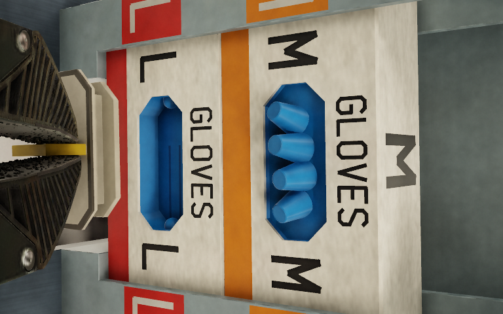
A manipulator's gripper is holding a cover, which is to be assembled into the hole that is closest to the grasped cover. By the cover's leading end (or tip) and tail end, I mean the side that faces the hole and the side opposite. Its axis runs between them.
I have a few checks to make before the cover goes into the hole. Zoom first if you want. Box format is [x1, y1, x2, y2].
[0, 54, 260, 314]
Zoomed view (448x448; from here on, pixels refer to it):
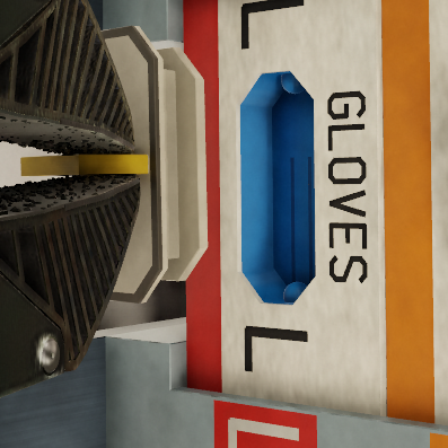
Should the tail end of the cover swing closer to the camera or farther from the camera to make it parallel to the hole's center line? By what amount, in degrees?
Closer, 3°
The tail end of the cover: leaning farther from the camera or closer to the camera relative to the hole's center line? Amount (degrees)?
Farther, 3°
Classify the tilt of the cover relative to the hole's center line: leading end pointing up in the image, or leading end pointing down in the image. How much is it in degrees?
Up, 1°
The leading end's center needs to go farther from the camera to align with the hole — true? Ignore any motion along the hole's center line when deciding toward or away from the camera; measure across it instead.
Yes
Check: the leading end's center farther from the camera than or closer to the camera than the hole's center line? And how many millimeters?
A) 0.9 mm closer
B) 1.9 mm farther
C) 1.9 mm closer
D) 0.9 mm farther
C
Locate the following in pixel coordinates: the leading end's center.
(168,164)
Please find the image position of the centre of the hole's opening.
(274,187)
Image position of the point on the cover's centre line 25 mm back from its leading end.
(66,165)
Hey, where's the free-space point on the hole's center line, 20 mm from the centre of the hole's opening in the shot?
(216,188)
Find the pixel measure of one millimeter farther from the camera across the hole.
3.0
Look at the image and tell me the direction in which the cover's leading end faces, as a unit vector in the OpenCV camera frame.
[0.60, -0.02, 0.80]
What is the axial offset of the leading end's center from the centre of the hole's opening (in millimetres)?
35.9 mm
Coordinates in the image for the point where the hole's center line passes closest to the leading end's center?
(162,189)
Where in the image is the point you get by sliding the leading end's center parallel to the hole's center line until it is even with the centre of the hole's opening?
(280,165)
